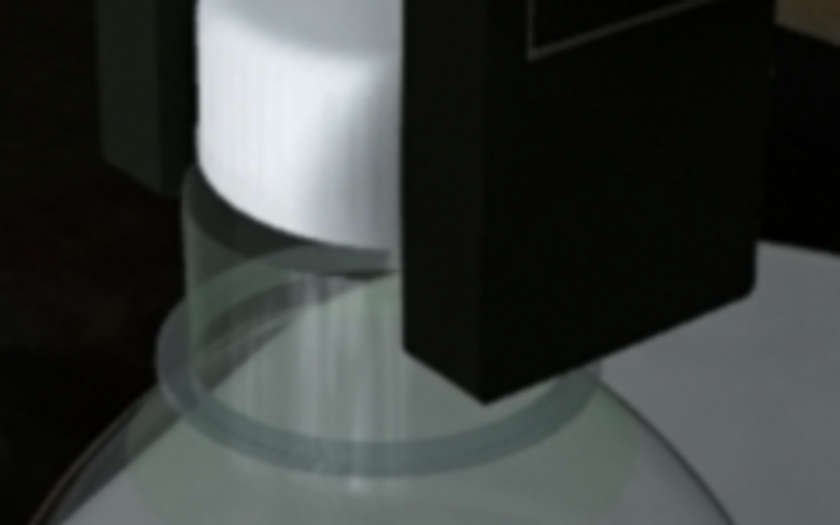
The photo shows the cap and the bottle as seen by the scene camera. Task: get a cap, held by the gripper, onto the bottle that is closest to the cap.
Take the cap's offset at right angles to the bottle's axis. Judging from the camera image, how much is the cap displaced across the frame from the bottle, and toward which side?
2.7 mm toward the right
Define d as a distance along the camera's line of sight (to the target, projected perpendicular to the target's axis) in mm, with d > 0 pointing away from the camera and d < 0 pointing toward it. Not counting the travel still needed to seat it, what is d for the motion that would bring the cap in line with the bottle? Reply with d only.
-2.0
